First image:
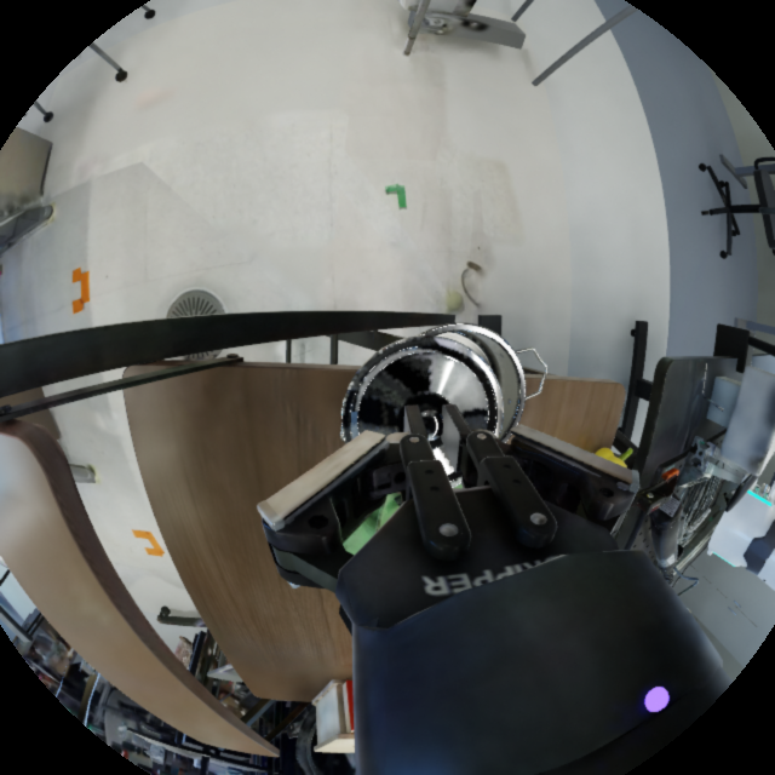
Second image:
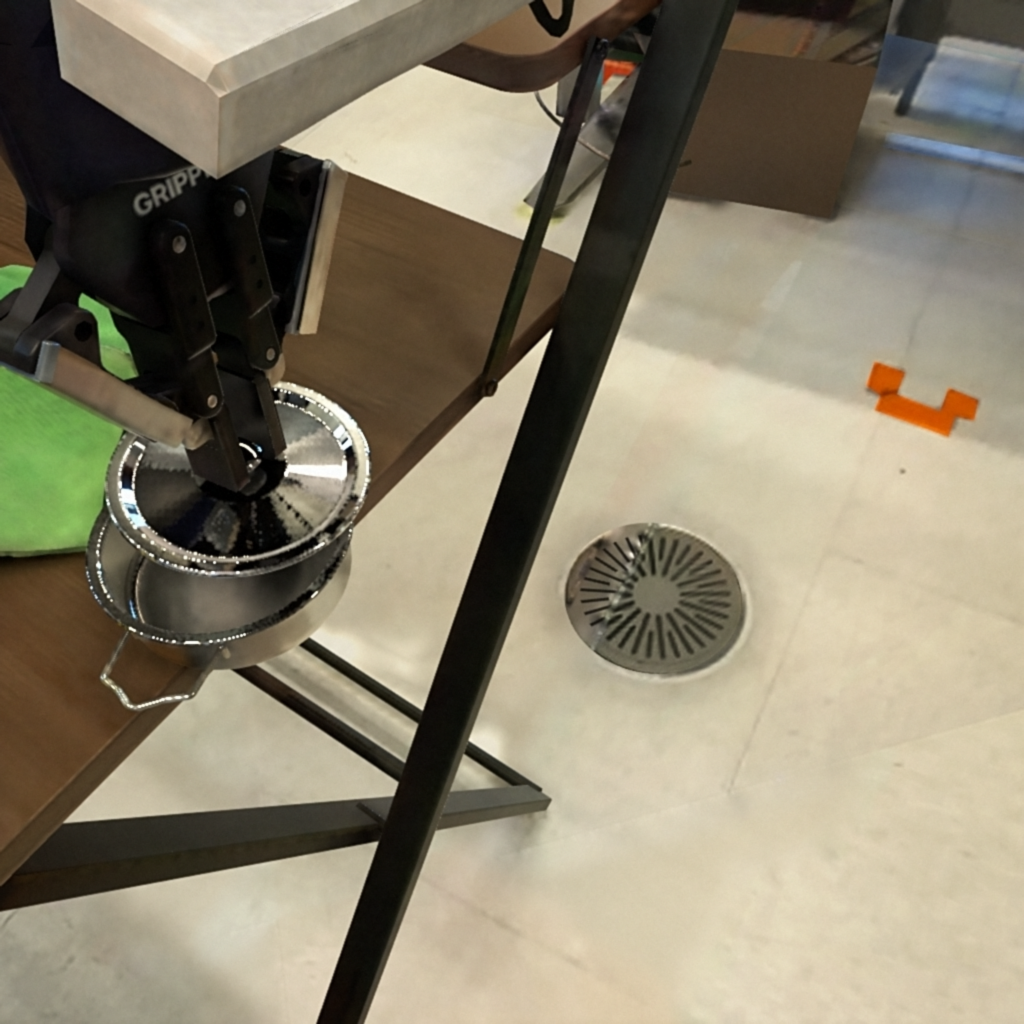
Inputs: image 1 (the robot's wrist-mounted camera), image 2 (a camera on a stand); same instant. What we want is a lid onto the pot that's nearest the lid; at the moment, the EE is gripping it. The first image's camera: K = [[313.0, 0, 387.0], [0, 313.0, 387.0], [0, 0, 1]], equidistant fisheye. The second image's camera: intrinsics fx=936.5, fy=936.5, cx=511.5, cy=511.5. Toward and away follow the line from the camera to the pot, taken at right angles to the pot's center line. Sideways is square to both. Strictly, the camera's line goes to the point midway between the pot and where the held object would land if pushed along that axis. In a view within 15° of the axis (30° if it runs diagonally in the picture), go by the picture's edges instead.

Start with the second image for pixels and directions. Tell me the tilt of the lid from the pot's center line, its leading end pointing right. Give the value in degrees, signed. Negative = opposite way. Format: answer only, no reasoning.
-6
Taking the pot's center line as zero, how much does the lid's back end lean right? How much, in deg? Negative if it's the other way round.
6
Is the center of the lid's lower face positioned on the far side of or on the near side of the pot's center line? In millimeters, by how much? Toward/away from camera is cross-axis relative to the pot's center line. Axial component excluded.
Far side, 18 mm
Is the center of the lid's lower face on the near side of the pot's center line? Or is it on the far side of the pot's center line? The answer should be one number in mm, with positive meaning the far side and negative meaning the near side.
18
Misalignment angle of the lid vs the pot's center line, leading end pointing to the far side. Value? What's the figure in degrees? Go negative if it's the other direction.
3
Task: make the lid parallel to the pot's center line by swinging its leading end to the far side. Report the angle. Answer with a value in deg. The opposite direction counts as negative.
-3
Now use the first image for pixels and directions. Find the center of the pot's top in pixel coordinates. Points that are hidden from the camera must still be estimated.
(458, 404)
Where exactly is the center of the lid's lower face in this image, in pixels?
(425, 420)
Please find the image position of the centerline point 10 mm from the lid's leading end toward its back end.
(429, 425)
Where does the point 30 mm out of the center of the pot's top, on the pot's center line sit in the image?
(477, 422)
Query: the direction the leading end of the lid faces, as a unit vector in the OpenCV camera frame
[-0.09, -0.18, 0.98]
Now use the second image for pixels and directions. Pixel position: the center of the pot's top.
(221, 528)
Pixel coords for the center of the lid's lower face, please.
(242, 474)
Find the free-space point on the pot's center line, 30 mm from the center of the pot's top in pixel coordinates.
(198, 476)
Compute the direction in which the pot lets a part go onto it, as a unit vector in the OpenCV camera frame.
[0.03, 0.62, 0.78]
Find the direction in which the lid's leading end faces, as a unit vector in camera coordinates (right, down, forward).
[-0.08, 0.61, 0.78]
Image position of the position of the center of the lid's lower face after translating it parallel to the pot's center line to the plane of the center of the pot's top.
(245, 482)
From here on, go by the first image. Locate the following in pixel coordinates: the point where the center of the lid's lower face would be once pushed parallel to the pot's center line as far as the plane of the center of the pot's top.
(423, 417)
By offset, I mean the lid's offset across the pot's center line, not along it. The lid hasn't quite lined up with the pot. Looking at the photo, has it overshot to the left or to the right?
It has overshot to the left.
